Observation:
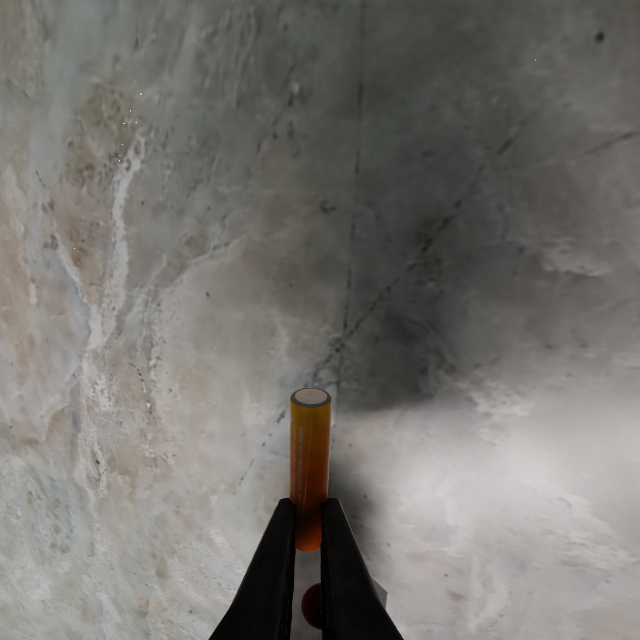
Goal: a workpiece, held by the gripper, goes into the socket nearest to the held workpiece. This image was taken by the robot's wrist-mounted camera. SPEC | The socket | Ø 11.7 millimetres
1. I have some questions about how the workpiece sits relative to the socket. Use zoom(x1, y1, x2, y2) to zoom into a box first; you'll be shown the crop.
zoom(130, 390, 380, 640)
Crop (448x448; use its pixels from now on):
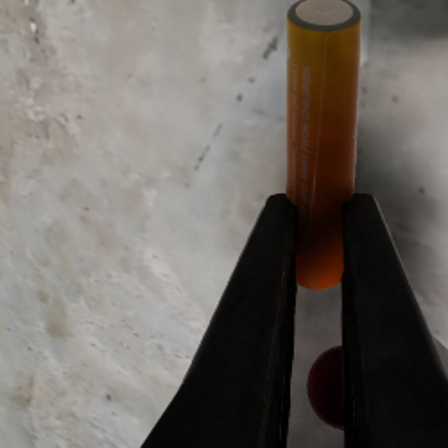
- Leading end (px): [317, 268]
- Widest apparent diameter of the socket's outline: 79 px
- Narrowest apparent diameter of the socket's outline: 73 px
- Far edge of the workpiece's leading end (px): [319, 241]
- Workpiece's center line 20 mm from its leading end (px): [320, 159]
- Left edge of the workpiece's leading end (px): [285, 266]
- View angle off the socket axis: 35°
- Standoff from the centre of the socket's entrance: 19.7 mm
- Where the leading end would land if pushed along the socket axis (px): [314, 362]
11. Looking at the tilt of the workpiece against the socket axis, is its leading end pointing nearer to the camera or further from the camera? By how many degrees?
1° nearer
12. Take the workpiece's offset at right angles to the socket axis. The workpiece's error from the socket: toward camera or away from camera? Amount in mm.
Away from camera, 3.2 mm.
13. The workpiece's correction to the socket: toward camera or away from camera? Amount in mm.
Toward camera, 3.2 mm.
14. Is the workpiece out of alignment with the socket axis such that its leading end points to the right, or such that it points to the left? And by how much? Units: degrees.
0°
